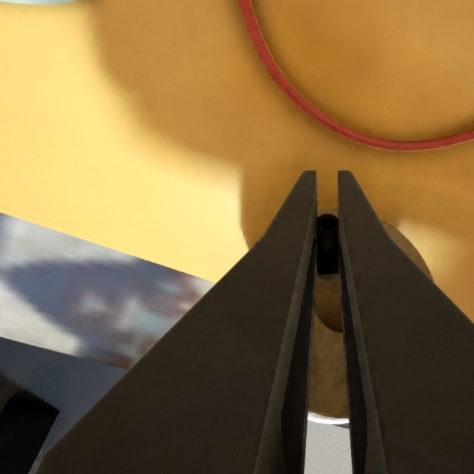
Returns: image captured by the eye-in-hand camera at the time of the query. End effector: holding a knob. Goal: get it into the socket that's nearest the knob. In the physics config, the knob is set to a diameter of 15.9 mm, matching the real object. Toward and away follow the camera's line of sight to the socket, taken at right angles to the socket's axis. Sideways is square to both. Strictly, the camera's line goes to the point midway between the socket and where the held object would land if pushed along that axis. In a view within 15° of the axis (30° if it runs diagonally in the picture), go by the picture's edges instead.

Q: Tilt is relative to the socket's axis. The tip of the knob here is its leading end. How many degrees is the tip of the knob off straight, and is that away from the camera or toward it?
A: 2°, toward the camera
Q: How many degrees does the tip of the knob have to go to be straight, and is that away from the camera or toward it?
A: 2°, away from the camera
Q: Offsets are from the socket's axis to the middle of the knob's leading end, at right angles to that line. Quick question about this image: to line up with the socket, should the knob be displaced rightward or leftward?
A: It should be displaced rightward.
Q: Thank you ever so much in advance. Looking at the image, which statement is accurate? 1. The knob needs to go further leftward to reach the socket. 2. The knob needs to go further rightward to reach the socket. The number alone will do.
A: 2
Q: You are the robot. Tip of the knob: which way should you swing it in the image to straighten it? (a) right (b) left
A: b
